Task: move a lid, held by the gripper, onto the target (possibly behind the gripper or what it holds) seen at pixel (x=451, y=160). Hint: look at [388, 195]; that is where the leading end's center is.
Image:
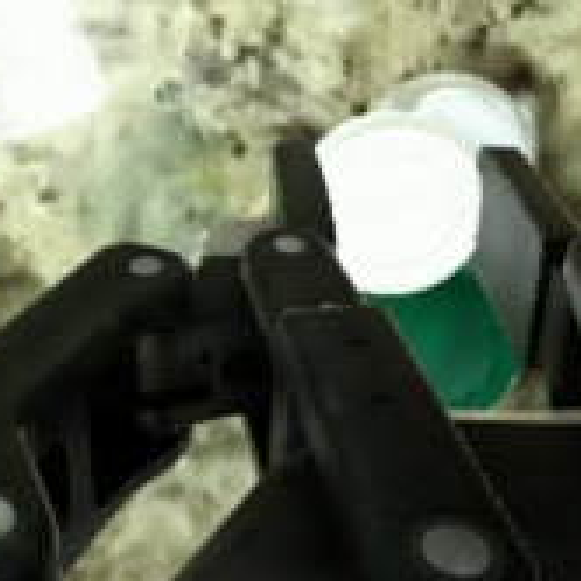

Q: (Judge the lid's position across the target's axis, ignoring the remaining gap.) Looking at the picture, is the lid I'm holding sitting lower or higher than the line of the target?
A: lower
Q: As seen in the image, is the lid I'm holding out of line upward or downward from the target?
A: downward
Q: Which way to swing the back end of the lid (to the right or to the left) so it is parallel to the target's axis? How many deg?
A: Left, 6°
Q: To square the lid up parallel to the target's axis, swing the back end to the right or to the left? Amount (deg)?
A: Left, 6°
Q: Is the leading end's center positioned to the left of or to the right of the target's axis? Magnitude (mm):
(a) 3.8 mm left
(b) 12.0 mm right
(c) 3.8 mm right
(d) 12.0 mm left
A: d
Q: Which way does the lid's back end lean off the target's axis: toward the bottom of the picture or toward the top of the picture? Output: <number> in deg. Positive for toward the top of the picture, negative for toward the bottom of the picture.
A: -11
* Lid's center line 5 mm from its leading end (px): [392, 207]
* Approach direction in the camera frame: [0.10, -0.17, 0.98]
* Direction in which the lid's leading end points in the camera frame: [0.00, -0.36, 0.93]
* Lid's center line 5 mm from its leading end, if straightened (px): [390, 202]
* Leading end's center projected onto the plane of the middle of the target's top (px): [385, 183]
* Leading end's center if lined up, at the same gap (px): [458, 171]
